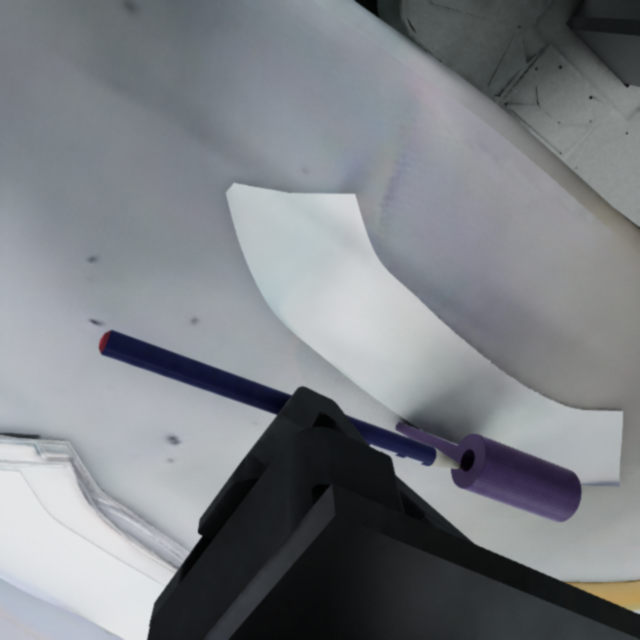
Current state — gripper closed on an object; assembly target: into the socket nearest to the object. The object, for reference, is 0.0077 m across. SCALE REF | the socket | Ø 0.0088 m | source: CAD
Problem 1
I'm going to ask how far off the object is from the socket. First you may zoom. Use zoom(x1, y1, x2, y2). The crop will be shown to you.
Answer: zoom(390, 420, 490, 520)
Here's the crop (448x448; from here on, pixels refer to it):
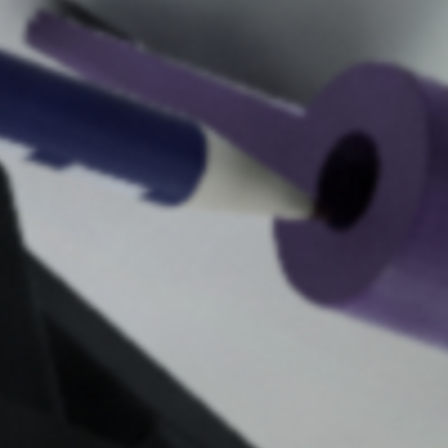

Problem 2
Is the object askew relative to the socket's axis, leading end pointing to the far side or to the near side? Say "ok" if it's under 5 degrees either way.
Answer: far side

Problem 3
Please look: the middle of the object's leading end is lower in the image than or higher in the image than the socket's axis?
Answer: lower

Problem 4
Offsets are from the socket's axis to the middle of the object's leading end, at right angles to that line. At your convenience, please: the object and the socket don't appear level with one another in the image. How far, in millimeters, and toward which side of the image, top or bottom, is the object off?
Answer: Toward the bottom, 3 mm
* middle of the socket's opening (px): (347, 180)
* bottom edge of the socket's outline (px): (331, 230)
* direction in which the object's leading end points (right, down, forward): [0.83, 0.36, 0.42]
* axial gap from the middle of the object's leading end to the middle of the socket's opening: 0 mm
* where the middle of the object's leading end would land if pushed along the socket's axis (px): (335, 217)
